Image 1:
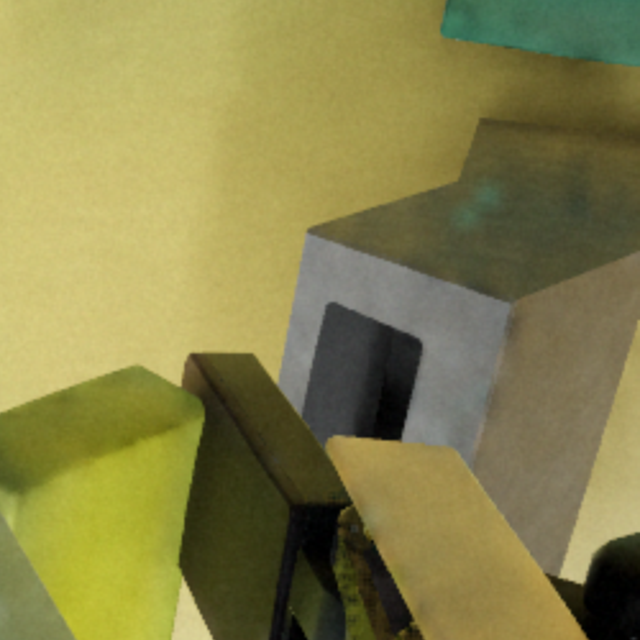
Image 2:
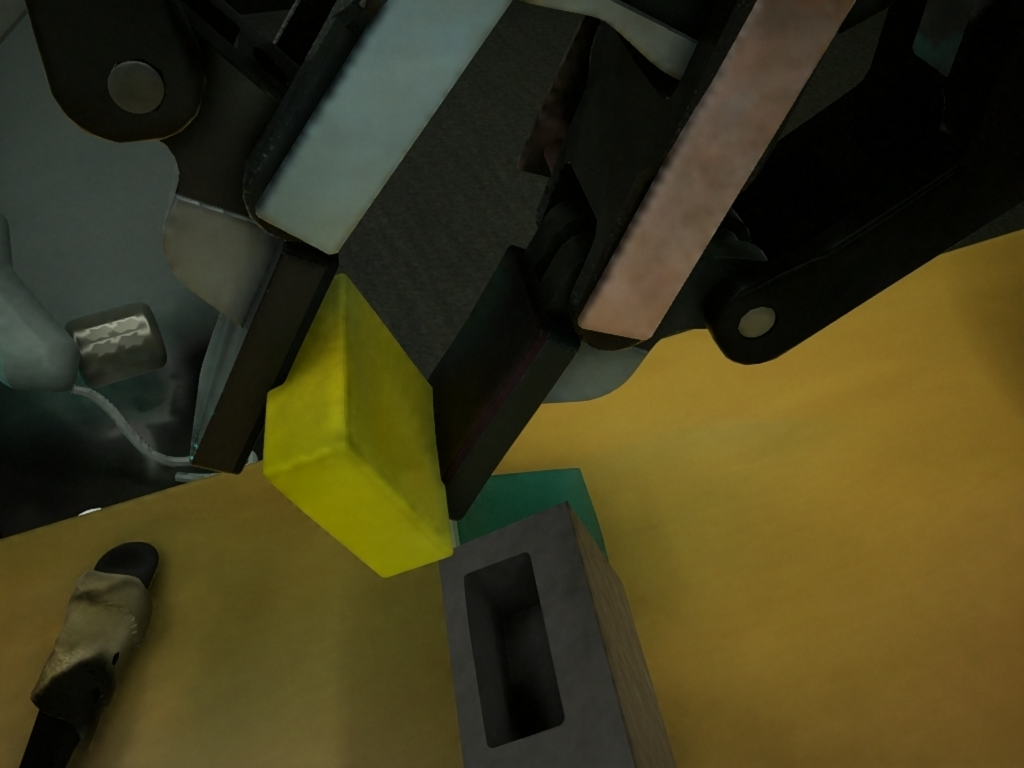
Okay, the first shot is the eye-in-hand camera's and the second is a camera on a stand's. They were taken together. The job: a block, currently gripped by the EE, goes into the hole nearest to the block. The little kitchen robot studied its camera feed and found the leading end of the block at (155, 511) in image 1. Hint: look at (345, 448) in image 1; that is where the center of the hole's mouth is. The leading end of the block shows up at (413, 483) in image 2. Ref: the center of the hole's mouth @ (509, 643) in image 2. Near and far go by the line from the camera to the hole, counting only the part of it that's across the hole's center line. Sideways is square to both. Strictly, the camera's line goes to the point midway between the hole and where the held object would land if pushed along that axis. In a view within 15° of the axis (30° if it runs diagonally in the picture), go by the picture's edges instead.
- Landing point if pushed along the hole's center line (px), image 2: (520, 608)
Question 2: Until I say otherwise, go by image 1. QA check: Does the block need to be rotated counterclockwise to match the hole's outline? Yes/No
Yes
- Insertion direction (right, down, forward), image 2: [0.41, 0.63, 0.66]
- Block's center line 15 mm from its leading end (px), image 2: (361, 425)
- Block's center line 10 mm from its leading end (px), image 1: (91, 542)
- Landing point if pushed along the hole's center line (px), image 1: (376, 416)
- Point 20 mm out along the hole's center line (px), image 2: (457, 587)
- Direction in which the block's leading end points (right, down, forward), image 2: [0.40, 0.60, 0.69]
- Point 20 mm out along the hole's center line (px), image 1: (242, 494)
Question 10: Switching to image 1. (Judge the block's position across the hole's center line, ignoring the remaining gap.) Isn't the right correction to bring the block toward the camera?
No
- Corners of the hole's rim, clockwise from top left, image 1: (324, 299), (425, 336), (364, 592), (275, 546)
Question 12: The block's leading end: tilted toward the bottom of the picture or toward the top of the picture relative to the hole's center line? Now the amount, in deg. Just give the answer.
Up, 2°
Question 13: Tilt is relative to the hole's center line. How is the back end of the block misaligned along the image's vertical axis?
Tilted down
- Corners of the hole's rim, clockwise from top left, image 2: (461, 576), (528, 548), (566, 722), (486, 752)
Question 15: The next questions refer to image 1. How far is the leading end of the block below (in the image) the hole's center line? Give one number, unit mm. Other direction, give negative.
-2.1
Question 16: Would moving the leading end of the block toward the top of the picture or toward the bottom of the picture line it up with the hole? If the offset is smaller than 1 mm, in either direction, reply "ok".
Down
